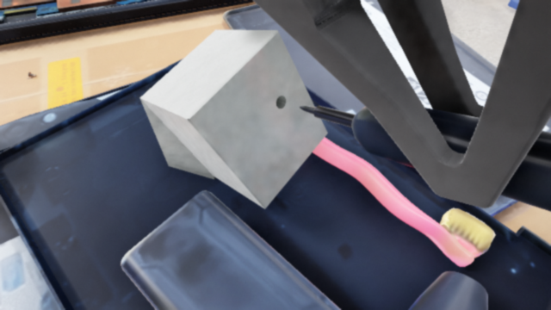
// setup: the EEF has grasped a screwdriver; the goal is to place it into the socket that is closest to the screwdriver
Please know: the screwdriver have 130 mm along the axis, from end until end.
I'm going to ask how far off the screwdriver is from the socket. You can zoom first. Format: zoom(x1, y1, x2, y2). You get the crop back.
zoom(260, 60, 360, 160)
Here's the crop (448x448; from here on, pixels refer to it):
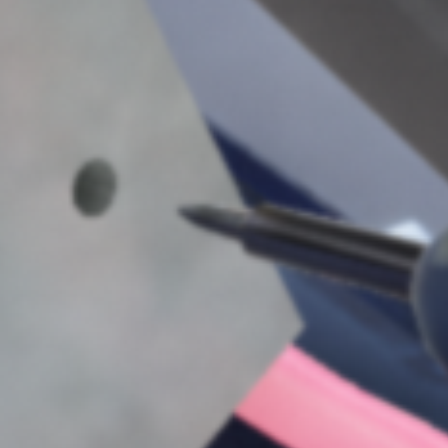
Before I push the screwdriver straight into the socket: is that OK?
Yes. It's lined up and straight, so slide it straight in.
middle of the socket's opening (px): (95, 188)
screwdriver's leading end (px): (180, 210)
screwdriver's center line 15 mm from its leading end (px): (302, 241)
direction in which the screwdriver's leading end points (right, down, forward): [-0.66, -0.29, 0.70]
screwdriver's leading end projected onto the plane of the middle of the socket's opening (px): (94, 189)
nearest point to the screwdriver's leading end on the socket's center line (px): (180, 209)
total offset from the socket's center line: 0 mm
